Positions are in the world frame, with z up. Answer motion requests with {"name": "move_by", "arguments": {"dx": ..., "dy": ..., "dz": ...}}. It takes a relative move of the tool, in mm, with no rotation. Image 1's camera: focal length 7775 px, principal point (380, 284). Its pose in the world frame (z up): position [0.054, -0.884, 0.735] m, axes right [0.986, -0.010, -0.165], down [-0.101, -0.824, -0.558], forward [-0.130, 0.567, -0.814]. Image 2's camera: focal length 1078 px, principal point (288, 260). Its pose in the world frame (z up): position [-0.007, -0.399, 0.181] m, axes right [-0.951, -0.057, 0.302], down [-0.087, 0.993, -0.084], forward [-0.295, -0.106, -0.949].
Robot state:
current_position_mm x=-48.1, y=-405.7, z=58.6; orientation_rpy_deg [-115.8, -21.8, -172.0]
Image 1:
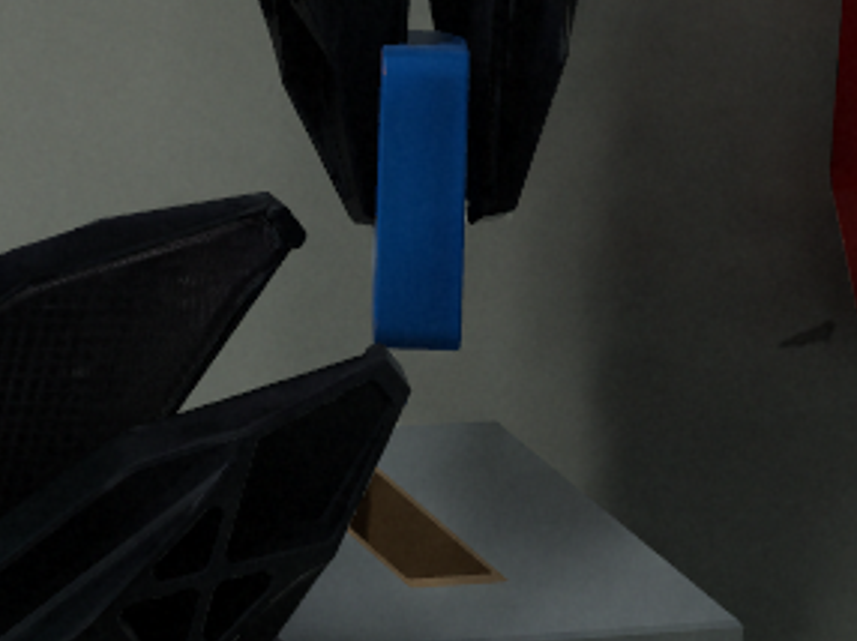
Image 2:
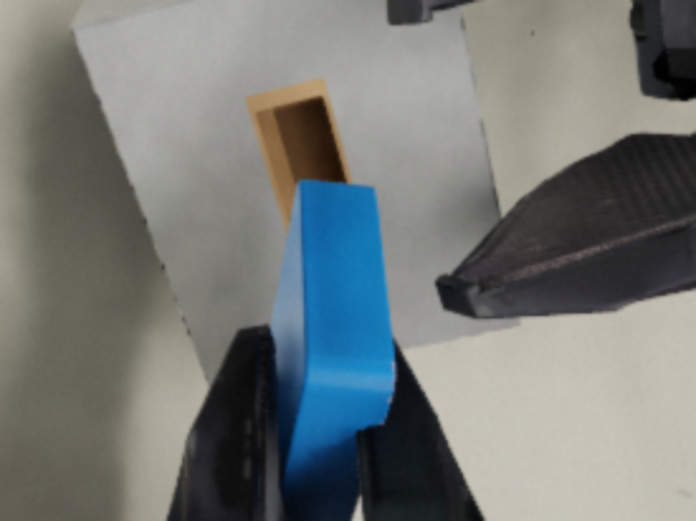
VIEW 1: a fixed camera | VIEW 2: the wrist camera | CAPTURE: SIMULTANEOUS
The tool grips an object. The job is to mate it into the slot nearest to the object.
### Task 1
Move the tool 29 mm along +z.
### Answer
{"name": "move_by", "arguments": {"dx": 0.0, "dy": 0.0, "dz": 29.0}}

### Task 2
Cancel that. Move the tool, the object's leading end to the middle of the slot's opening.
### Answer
{"name": "move_by", "arguments": {"dx": -5.8, "dy": -11.8, "dz": -18.4}}
